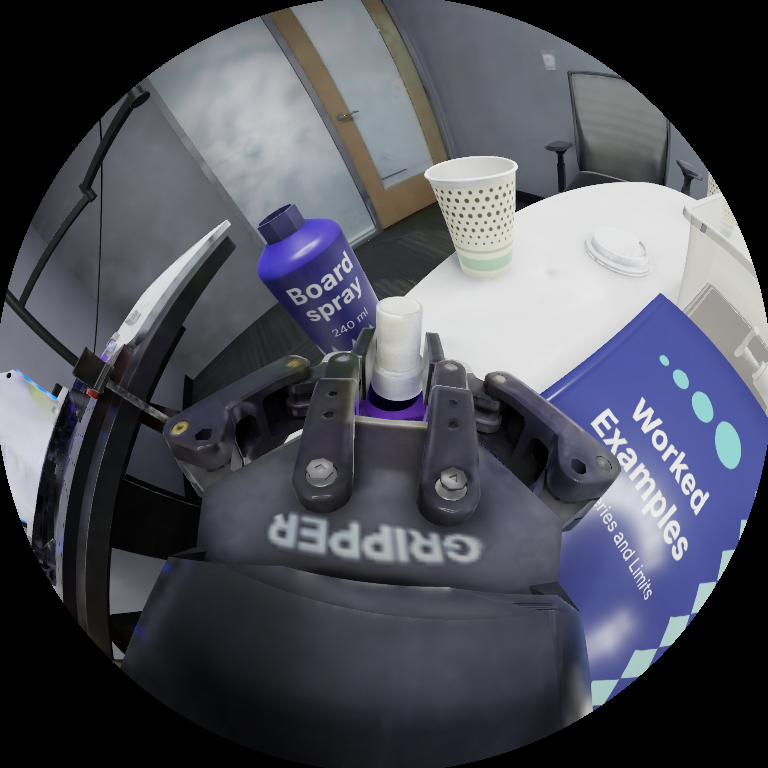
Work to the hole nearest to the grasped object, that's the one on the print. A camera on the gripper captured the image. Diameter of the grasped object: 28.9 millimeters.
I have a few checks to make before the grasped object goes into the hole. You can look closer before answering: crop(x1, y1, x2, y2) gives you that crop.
crop(320, 290, 480, 450)
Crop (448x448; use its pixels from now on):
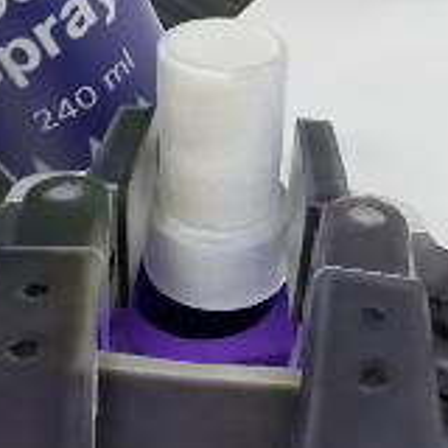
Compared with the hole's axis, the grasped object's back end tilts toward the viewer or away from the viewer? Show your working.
If it were straight, the grasped object would be seen about 43° from end-on
It's seen about 48° from end-on
Its back end leans 48 - 43 = 5° away from the viewer, so its leading end points toward the viewer
Answer: away
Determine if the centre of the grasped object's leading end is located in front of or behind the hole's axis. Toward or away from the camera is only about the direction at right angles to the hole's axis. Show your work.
Leading end at (216, 260), hole at (203, 279)
Gap along the axis ≈ 2.6 mm
Pushed straight in, it lands at (216, 268)
Its miss has a component of 10.5 px away from the viewer
Scale that way ≈ 3.73 px/mm
Offset = 10.5 / 3.73 = 2.8 mm
Answer: behind
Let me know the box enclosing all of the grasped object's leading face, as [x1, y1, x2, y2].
[144, 215, 289, 311]
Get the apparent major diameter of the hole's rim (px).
152
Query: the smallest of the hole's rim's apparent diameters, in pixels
113
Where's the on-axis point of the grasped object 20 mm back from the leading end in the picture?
(220, 177)
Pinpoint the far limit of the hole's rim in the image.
(204, 225)
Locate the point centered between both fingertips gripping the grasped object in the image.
(222, 158)
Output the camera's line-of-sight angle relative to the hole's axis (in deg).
41
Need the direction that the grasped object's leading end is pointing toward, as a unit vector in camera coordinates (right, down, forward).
[0.00, 0.74, 0.67]
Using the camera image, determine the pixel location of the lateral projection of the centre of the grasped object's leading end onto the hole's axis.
(203, 270)
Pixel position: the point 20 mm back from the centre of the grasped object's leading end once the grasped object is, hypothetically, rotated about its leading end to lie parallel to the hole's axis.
(218, 184)
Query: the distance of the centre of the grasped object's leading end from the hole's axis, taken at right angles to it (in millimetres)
3.9
